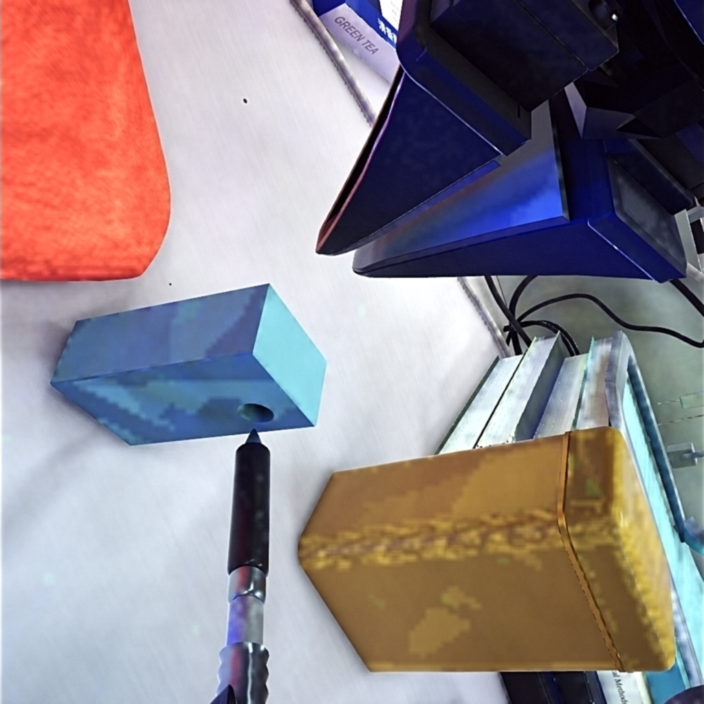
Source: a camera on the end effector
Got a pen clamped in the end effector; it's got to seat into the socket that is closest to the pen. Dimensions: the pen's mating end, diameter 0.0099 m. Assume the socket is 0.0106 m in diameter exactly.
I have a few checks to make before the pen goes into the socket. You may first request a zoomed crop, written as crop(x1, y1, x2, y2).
crop(180, 340, 350, 510)
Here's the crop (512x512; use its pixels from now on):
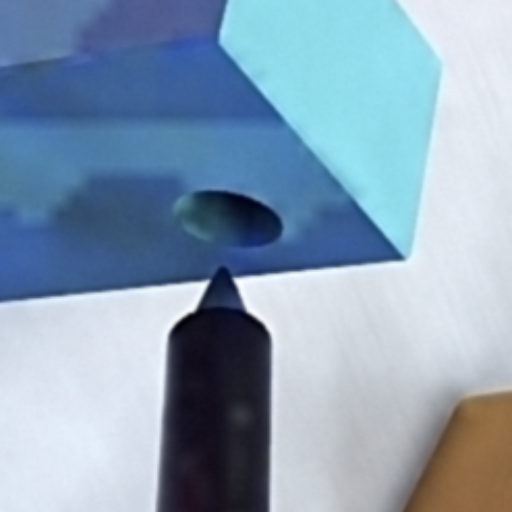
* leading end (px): [223, 270]
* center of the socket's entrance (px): [227, 219]
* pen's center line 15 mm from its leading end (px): [218, 377]
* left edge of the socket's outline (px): [172, 208]
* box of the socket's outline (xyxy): [173, 190, 282, 247]
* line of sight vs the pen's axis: 41.5 degrees
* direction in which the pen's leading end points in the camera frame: [-0.08, -0.58, 0.81]
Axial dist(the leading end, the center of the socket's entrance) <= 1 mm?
yes
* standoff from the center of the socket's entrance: 1 mm
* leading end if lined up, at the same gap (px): [226, 226]
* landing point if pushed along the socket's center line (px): [224, 263]
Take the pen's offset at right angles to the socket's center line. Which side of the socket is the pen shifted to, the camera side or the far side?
The far side, 9 mm.
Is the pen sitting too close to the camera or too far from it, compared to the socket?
Too far
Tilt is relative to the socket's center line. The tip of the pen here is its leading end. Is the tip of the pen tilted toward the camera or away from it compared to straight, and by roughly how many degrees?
Away from the camera, 21.8°
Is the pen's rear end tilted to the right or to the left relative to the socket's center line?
right
